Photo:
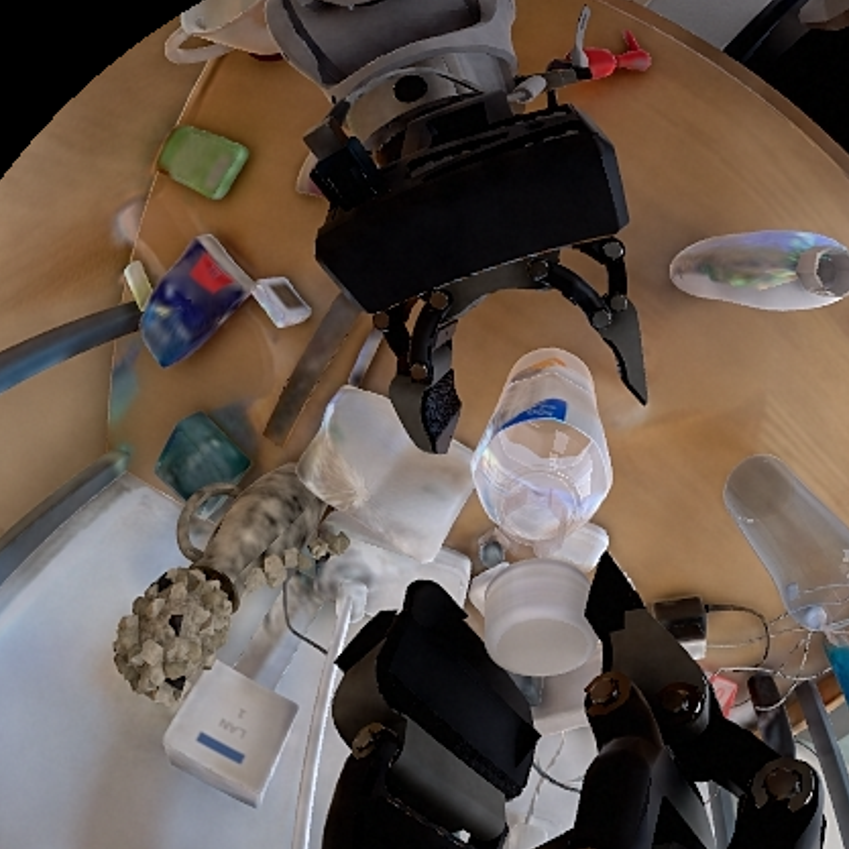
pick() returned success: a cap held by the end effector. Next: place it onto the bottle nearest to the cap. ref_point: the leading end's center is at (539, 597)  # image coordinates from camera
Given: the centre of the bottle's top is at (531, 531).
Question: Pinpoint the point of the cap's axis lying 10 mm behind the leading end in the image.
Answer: (540, 625)
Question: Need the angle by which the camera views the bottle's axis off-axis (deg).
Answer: 31°
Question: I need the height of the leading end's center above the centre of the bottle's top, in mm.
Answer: 38 mm
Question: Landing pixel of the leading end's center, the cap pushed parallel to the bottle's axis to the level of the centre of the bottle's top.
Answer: (544, 526)
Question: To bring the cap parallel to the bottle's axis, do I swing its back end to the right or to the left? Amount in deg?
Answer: left, 6°
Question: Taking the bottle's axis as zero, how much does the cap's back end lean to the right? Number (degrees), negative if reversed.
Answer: +6
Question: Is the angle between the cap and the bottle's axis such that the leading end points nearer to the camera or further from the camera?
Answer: nearer
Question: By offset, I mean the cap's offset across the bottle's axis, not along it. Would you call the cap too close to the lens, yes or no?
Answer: Yes
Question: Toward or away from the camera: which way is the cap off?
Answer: Toward the camera
